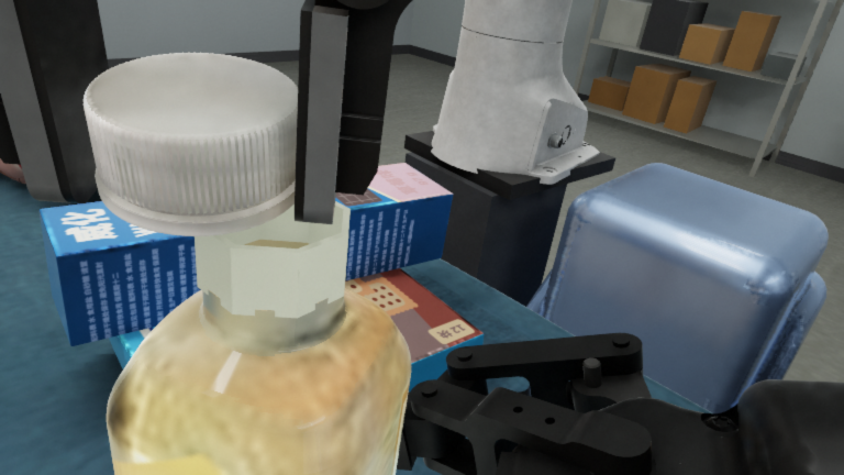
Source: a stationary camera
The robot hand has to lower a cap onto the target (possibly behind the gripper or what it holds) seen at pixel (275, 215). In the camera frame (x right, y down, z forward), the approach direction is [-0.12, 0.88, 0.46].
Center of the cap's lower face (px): (207, 177)
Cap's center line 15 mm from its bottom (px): (199, 104)
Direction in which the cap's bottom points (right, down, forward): [-0.14, 0.78, 0.60]
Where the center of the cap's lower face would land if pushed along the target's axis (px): (209, 212)
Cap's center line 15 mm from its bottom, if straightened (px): (203, 99)
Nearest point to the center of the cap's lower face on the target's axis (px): (276, 181)
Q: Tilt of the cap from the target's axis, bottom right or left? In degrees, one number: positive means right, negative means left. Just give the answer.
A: 2
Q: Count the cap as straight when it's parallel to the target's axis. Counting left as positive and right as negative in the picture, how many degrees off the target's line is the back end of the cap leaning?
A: 2°
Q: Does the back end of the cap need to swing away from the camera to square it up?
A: Yes
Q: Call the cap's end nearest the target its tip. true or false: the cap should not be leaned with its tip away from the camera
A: true
